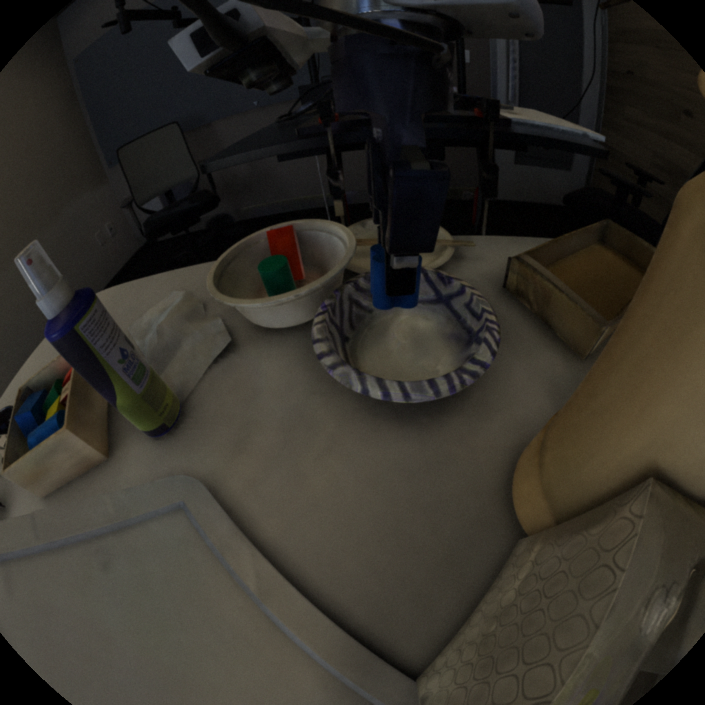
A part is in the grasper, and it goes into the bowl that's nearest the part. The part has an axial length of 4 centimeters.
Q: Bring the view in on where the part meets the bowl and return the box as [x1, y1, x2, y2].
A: [230, 160, 590, 520]
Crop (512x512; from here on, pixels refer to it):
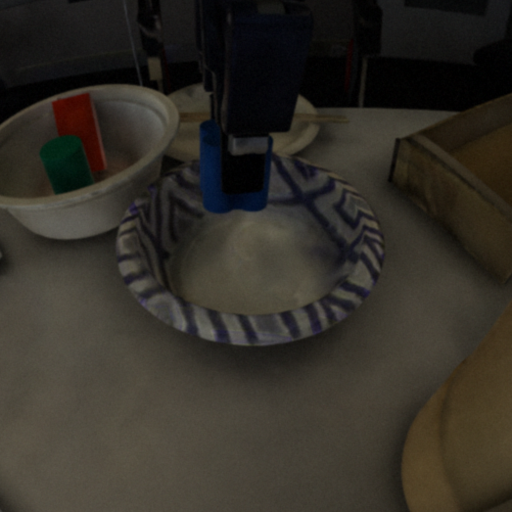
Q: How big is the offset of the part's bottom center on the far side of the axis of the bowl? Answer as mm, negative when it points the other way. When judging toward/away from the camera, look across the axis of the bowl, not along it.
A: 15.7
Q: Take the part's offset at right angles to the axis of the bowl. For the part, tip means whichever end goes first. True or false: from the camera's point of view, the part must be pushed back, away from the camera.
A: False
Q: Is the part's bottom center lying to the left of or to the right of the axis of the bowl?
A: left
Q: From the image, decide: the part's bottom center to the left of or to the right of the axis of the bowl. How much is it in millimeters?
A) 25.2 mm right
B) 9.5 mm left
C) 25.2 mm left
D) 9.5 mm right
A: B
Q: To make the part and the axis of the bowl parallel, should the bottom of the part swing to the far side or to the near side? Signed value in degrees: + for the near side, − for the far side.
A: -6.9
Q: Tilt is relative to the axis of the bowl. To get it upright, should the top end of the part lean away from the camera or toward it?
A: toward
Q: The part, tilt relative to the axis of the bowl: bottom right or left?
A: left
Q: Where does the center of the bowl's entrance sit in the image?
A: (250, 220)
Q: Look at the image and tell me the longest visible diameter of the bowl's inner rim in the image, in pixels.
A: 228
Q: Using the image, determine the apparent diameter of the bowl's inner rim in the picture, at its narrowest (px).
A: 159
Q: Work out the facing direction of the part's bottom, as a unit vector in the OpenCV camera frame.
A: [0.05, 0.73, 0.68]
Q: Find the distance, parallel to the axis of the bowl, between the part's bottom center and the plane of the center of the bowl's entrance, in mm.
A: 5.3 mm
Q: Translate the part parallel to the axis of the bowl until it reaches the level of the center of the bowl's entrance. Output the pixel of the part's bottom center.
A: (233, 201)
